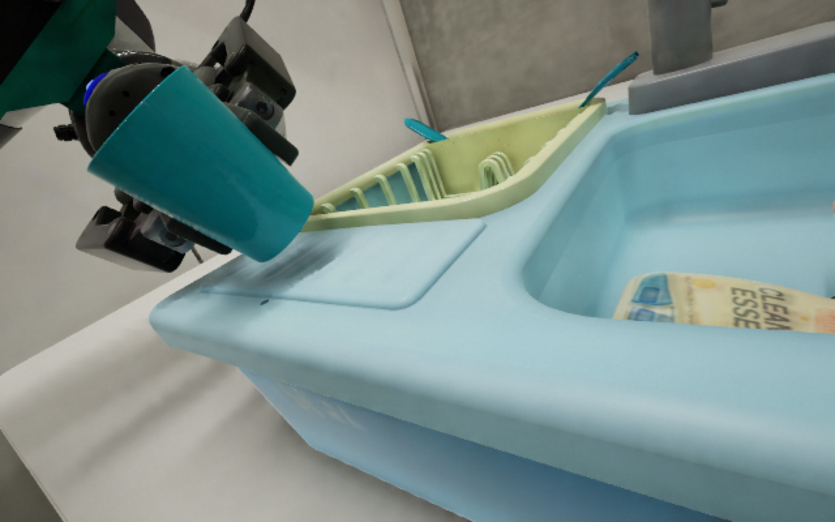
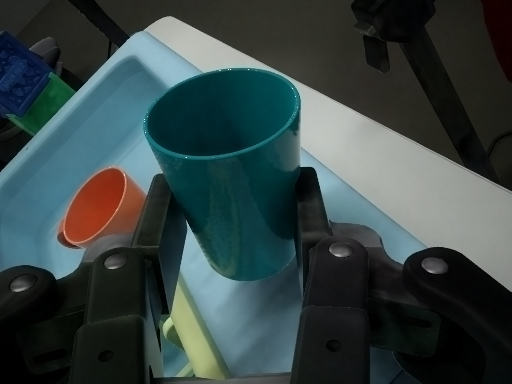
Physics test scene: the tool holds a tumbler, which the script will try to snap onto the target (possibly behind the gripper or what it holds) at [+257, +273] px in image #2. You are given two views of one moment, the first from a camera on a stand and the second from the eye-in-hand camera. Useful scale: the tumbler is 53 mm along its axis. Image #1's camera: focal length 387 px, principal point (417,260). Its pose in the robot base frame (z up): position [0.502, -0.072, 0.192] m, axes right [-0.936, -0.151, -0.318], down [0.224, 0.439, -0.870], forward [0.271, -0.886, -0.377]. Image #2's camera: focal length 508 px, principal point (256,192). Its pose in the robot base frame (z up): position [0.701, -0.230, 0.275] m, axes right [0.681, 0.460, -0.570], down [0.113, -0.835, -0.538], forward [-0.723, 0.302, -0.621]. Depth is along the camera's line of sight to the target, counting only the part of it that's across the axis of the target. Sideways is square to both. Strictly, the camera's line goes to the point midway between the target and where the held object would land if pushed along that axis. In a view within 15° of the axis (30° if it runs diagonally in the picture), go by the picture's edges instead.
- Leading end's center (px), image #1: (286,228)
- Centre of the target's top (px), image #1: (322,254)
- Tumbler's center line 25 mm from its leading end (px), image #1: (224,182)
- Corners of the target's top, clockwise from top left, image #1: (192,286), (285,233), (491,211), (403,300)
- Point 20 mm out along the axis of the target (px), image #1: (299,206)
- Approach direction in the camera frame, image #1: [0.32, 0.87, 0.38]
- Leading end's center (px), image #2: (251,244)
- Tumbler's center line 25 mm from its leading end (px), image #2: (239,188)
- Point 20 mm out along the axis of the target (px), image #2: (222,246)
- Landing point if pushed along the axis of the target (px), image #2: (276,264)
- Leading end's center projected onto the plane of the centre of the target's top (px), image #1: (303,263)
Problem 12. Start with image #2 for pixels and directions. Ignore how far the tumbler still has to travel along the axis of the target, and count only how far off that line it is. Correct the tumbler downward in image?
Yes
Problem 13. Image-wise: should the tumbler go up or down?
Down
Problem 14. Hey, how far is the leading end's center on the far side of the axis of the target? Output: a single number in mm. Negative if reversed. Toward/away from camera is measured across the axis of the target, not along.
-4
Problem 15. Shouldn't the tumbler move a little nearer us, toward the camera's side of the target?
No
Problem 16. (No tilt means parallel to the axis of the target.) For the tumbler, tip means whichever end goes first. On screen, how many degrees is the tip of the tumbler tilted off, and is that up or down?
24°, down
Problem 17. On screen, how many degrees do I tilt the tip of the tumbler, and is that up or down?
24°, up
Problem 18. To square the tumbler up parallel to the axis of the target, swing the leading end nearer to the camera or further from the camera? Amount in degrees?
Nearer, 13°
